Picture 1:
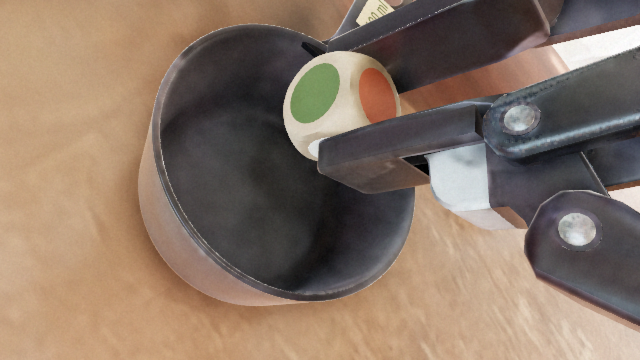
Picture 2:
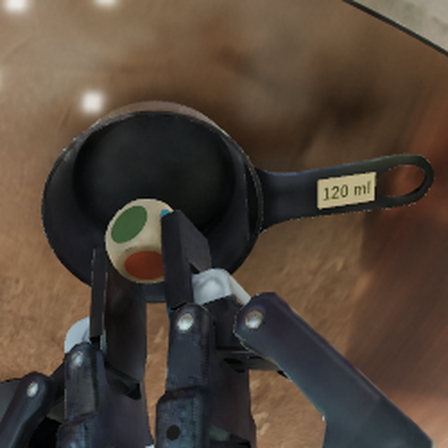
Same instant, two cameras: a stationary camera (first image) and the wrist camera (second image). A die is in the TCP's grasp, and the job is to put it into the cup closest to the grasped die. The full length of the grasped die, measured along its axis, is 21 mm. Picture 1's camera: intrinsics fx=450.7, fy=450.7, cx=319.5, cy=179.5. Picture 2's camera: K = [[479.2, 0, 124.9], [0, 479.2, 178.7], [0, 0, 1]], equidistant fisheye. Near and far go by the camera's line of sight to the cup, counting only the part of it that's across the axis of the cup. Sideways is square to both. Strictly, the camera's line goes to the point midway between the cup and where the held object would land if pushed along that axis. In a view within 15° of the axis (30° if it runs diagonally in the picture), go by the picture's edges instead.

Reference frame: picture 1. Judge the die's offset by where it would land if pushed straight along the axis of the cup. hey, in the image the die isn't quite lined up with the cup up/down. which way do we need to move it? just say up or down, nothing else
down

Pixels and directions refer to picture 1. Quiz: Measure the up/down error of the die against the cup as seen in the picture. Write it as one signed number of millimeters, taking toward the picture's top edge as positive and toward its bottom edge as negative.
+4.0 mm

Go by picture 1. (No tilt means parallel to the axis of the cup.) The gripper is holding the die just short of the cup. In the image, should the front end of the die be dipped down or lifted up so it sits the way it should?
down

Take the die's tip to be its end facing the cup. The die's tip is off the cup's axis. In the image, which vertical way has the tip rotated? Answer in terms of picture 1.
Up

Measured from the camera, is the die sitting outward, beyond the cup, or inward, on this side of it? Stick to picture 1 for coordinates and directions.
Inward

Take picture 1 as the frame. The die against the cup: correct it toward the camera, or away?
away

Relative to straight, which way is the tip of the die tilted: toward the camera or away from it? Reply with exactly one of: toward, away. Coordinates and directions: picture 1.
toward
